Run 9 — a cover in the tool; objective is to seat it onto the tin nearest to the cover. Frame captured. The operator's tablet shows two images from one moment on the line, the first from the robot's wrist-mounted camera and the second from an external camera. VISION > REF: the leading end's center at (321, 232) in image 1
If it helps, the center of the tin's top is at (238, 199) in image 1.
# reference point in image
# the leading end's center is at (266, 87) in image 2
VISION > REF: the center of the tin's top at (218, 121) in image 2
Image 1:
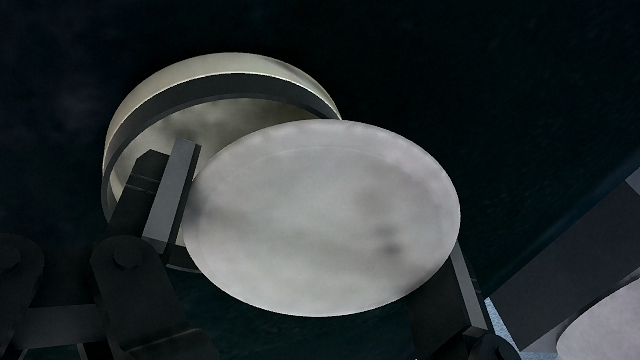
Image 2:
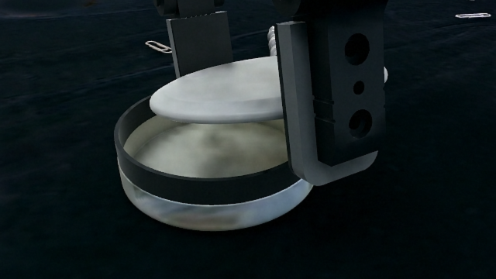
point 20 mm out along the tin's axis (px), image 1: (247, 253)
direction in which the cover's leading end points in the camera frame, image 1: [-0.02, -0.65, 0.76]
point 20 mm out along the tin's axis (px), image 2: (215, 68)
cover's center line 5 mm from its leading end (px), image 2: (264, 71)
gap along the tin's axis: 18.1 mm
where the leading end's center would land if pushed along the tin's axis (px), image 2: (265, 136)
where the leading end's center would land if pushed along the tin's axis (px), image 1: (306, 185)

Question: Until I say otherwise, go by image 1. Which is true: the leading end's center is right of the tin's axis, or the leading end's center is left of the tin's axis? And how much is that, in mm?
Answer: right, 20.2 mm

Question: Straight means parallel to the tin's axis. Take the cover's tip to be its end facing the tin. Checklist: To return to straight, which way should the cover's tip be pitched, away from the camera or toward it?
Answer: The tip should be pitched 6° toward the camera.

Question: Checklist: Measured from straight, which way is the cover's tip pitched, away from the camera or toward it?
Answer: The tip is pitched 6° away from the camera.

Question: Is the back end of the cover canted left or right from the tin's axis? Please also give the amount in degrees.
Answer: left, 12 degrees
